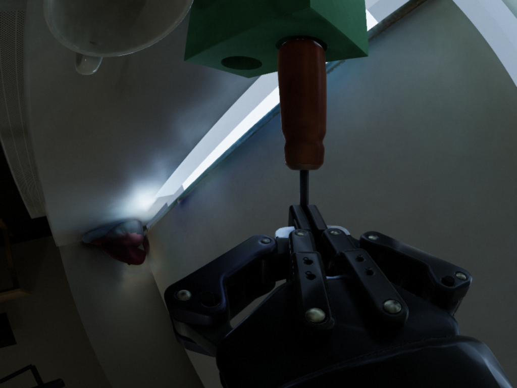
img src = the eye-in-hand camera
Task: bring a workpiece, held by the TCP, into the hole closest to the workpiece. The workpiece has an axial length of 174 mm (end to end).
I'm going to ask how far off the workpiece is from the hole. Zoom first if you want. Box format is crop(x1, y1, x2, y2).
crop(190, 0, 440, 250)
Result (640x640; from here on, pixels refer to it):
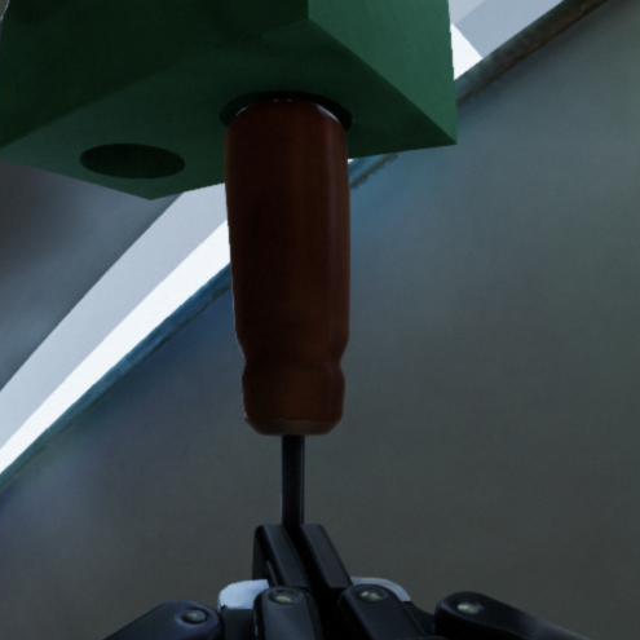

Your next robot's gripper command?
Swing the workpiece's rear end 4° left and 5° to the far side, pivoting on its leading end. Shift the workpiece 0.005 m to the far side. Then guide it straight in.

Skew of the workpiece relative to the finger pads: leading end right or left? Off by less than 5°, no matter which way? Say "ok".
ok
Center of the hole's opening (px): (286, 118)
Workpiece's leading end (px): (284, 123)
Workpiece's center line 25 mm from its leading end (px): (288, 204)
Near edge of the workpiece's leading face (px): (284, 96)
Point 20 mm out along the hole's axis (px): (284, 182)
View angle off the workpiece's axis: 61°
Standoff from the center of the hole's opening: 0.004 m
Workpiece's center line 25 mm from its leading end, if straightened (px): (281, 207)
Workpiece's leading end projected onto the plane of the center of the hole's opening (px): (284, 111)
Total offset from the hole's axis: 0.005 m
